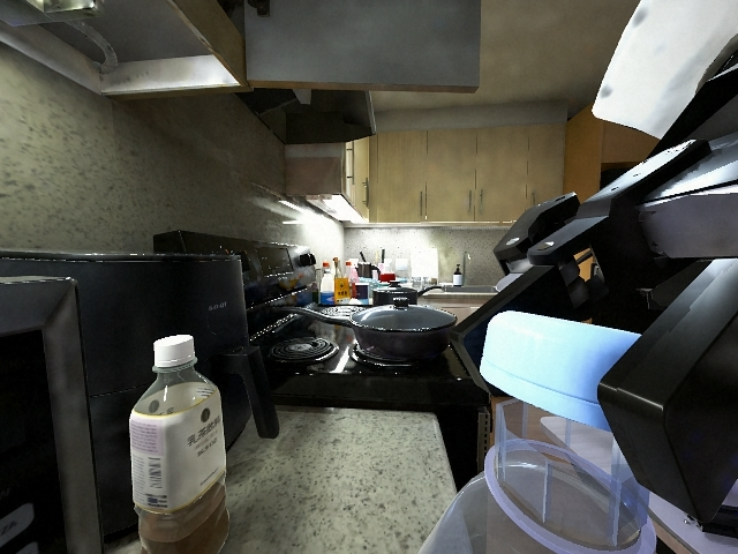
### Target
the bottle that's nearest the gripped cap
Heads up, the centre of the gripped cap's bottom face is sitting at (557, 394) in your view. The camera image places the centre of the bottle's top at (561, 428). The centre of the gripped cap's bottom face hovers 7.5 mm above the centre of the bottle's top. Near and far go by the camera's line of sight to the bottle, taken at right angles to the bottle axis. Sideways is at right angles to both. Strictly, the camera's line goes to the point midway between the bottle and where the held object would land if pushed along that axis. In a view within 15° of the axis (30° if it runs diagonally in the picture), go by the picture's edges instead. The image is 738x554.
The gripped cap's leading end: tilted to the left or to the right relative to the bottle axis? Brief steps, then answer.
Leading end at (557, 394)
10 mm back along its center line: (564, 349)
If it were straight, that would be at (560, 350)
The difference has a component of 4.8 px to the right
At about 5.72 px/mm, that's 4.8 / 5.72 = 0.8 mm
Its back end leans asin(0.8 / 10) = 5° that way, so its leading end points to the left
Answer: Left
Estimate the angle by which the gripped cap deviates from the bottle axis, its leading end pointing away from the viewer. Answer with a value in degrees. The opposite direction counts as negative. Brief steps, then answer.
If it were straight, the gripped cap would be seen about 66° from end-on
It's seen about 77° from end-on
Its back end leans 77 - 66 = 11° away from the viewer, so its leading end points toward the viewer
Answer: -11
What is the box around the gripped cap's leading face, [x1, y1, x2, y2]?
[479, 367, 669, 440]
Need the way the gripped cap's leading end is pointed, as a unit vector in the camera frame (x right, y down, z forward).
[-0.18, 0.98, -0.03]
